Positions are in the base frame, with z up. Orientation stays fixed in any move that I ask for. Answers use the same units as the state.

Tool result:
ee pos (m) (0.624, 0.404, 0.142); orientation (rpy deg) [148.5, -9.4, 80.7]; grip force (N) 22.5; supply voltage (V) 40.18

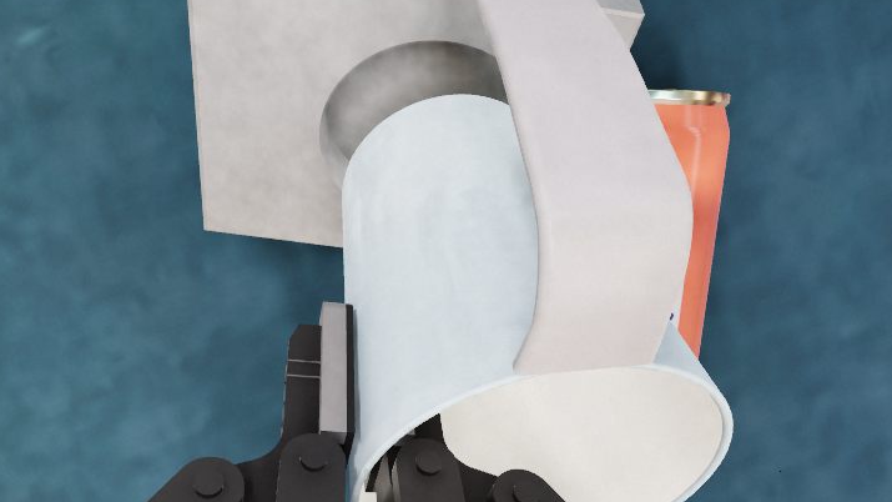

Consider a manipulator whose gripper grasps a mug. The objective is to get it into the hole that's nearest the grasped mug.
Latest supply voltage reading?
40.18 V
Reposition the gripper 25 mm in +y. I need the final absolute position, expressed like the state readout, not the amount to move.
(0.624, 0.429, 0.142)
